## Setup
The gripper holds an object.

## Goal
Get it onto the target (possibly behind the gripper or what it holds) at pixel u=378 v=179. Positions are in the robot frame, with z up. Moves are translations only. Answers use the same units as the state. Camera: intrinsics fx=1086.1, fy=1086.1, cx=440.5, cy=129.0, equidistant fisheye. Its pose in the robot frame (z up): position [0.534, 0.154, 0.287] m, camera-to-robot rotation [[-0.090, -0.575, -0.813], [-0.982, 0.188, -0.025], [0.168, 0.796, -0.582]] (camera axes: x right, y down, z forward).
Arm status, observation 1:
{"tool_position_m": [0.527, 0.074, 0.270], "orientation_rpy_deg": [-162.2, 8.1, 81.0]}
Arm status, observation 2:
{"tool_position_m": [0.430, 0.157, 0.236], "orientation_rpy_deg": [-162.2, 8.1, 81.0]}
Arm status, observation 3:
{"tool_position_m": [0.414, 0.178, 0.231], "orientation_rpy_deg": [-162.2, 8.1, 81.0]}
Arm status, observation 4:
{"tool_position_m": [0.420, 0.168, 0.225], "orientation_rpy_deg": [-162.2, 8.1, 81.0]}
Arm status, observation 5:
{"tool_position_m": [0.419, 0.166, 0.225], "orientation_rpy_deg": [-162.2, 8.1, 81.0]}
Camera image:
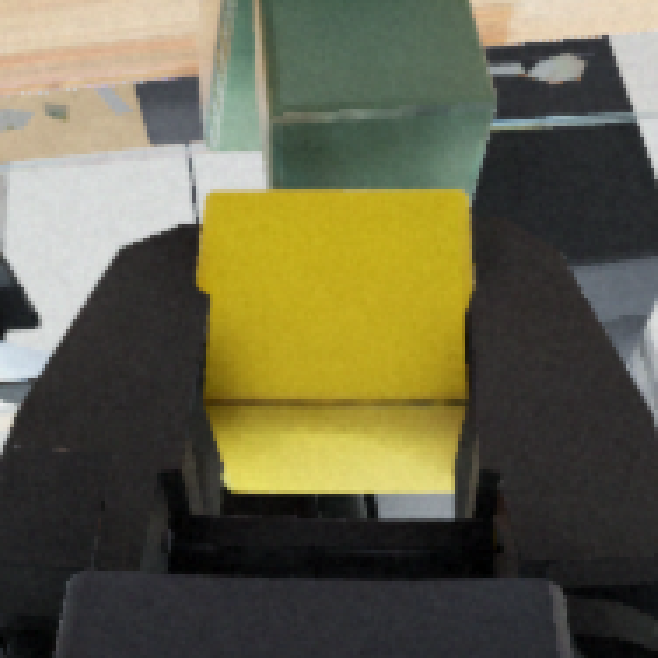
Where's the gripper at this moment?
[0.419, 0.166, 0.225]
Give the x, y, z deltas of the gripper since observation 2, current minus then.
[-0.011, 0.009, -0.011]
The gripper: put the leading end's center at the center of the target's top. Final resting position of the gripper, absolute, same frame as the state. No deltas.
[0.415, 0.160, 0.213]
